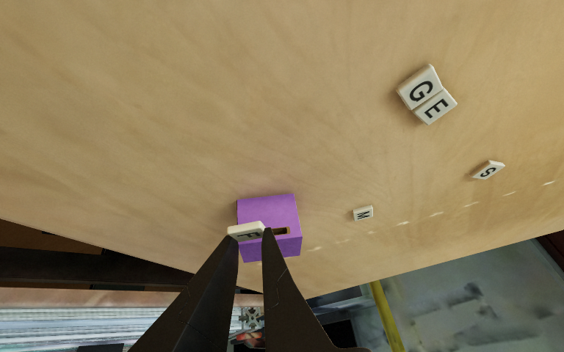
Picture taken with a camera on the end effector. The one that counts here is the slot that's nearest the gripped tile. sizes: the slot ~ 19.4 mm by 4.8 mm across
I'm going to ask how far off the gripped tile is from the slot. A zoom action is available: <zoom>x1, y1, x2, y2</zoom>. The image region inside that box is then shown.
<zoom>190, 180, 310, 300</zoom>
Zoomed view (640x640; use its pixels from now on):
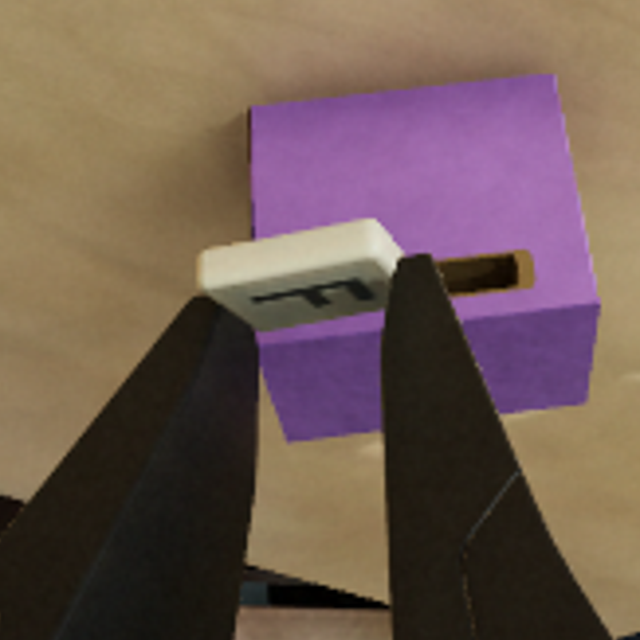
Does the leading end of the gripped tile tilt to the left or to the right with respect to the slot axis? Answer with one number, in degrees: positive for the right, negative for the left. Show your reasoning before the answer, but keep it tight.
Leading end at (338, 301)
10 mm back along its center line: (311, 276)
If it were straight, that would be at (329, 259)
The difference has a component of 19.8 px to the left
At about 9.86 px/mm, that's 19.8 / 9.86 = 2.0 mm
Its tail end leans asin(2.0 / 10) = 12° that way, so its leading end points to the right
Answer: 12
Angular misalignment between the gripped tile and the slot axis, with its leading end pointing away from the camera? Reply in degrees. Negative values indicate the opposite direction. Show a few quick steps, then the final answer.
Leading end at (338, 301)
10 mm back along its center line: (311, 276)
If it were straight, that would be at (329, 259)
The difference has a component of 12.7 px nearer to the camera
At about 8.8 px/mm, that's 12.7 / 8.8 = 1.4 mm
Its tail end leans asin(1.4 / 10) = 8° that way, so its leading end points further from the camera
Answer: 8
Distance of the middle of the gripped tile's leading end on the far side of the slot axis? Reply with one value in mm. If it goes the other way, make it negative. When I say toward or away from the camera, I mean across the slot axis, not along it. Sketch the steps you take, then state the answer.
Leading end at (338, 301), slot at (446, 278)
Gap along the axis ≈ 26.9 mm
Pushed straight in, it lands at (359, 395)
Its miss has a component of 101.4 px nearer to the camera
Scale that way ≈ 7.29 px/mm
Offset = 101.4 / 7.29 = 13.9 mm
Answer: -13.9
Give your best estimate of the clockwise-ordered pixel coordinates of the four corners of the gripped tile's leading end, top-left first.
(255, 299), (419, 267), (424, 304), (257, 336)
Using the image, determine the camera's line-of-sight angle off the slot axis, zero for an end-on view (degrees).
26°
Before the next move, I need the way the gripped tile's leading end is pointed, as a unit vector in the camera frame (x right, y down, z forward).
[0.18, 0.47, 0.86]
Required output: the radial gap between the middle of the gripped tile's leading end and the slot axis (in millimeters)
19.0 mm
